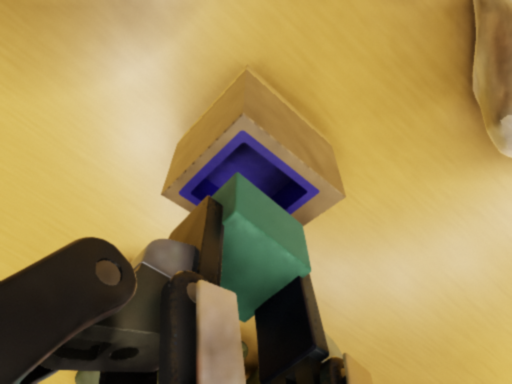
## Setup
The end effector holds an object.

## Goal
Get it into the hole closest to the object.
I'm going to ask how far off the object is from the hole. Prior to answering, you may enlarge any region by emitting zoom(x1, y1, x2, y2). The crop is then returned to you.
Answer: zoom(140, 110, 370, 340)
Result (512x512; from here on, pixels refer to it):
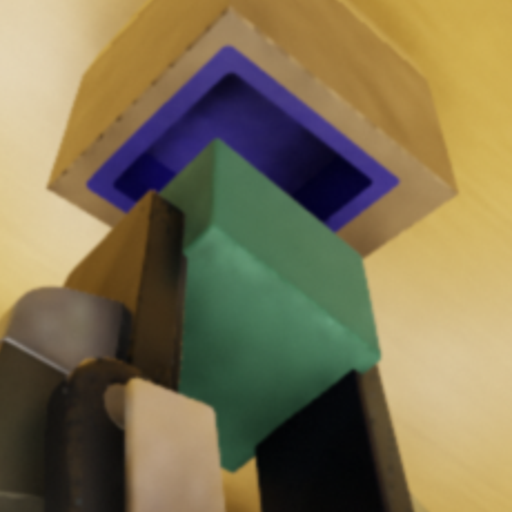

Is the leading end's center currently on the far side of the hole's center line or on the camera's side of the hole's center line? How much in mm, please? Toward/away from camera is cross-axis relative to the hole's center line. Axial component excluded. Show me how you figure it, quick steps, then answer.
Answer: Leading end at [227, 259], hole at [242, 185]
Gap along the axis ≈ 20.0 mm
Pushed straight in, it lands at [231, 183]
Its miss has a component of 1.1 px towards the camera
Scale that way ≈ 3.96 px/mm
Offset = 1.1 / 3.96 = 0.3 mm
Answer: camera's side, 0.3 mm

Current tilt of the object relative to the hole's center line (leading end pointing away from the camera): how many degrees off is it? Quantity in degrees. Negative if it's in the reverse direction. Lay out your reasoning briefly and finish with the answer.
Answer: If it were straight, the object would be seen about 46° from end-on
It's seen about 36° from end-on
Its back end leans 46 - 36 = 10° towards the camera, so its leading end points away from the camera
Answer: 10

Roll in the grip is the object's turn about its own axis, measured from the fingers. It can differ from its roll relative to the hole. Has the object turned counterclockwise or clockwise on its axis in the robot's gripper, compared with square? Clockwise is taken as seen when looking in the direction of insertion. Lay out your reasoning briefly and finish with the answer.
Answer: Across its leading end, its midline runs from [147, 200] to [299, 313]
Square in the fingers, that would run from [144, 202] to [301, 310]
So it's rolled about 2° clockwise
Answer: clockwise
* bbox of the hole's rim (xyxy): [107, 69, 378, 277]
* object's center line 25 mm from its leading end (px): [229, 361]
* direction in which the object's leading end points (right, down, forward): [-0.05, -0.50, 0.86]
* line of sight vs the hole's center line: 41°
